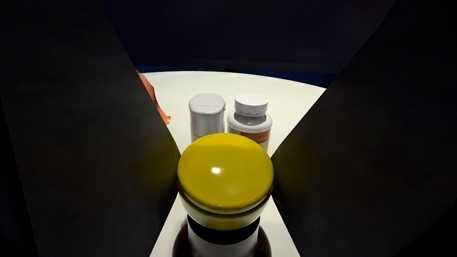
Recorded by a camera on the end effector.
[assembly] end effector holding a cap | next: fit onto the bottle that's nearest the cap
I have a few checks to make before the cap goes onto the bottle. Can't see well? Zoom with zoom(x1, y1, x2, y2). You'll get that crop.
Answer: zoom(130, 77, 310, 257)
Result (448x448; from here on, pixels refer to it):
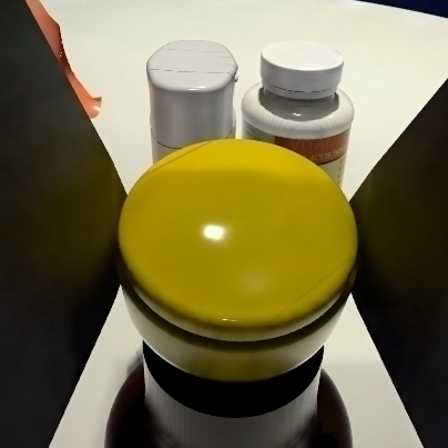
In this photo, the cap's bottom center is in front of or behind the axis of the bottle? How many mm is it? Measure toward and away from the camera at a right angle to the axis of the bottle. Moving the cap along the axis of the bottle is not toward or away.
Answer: Behind, 5.3 mm
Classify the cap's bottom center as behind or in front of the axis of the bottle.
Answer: Behind
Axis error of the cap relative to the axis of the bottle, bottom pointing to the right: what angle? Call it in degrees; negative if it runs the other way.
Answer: -1
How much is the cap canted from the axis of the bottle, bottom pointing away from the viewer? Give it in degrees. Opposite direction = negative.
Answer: 13
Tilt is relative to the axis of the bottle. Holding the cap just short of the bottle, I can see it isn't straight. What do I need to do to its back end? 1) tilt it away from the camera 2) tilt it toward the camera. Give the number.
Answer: 1
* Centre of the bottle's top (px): (233, 333)
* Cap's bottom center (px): (234, 271)
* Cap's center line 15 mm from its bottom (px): (239, 218)
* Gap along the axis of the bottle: 9.7 mm
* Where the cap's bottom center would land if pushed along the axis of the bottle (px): (233, 310)
